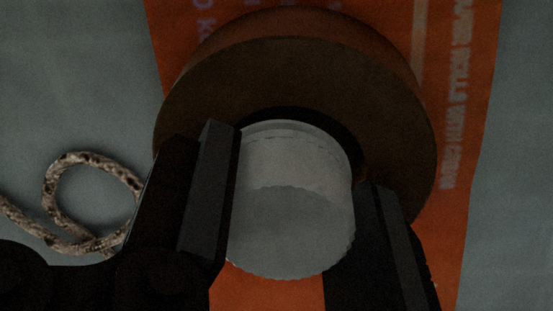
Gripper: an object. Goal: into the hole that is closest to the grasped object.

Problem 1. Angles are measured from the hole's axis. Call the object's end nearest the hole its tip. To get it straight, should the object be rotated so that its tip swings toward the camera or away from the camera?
Away from the camera
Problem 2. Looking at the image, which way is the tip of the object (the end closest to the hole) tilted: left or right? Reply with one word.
left
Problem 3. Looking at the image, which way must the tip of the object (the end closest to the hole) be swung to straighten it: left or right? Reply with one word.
right
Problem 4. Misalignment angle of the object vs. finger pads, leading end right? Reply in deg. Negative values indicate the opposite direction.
0
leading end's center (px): (281, 178)
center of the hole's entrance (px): (291, 172)
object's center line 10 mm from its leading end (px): (282, 208)
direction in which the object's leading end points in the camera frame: [0.00, -0.59, 0.81]
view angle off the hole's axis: 36 degrees
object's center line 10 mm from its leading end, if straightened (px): (277, 207)
